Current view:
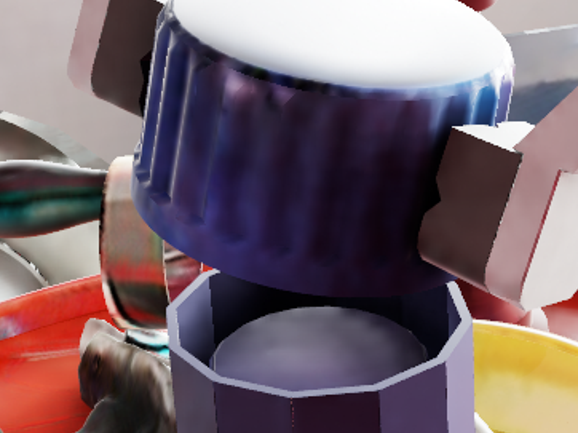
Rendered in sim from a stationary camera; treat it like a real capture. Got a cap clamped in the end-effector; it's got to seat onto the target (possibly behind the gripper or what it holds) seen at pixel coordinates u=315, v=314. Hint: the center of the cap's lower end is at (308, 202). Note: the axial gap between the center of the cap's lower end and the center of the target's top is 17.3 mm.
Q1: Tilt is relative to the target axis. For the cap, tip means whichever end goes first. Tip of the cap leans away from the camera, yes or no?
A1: Yes
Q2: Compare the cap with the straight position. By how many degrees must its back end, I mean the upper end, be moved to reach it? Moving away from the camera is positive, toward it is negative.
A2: +2°
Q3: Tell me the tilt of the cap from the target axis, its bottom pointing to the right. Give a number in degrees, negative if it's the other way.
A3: -11
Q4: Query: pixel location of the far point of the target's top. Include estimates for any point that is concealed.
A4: (310, 244)
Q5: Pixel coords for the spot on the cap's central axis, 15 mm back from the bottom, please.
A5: (324, 101)
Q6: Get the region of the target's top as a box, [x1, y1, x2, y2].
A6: [166, 245, 468, 395]
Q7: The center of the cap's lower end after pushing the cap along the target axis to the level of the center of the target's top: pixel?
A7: (315, 314)
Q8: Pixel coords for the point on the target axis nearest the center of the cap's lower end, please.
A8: (308, 202)
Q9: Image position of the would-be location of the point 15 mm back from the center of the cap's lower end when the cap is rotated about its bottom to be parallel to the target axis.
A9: (302, 99)
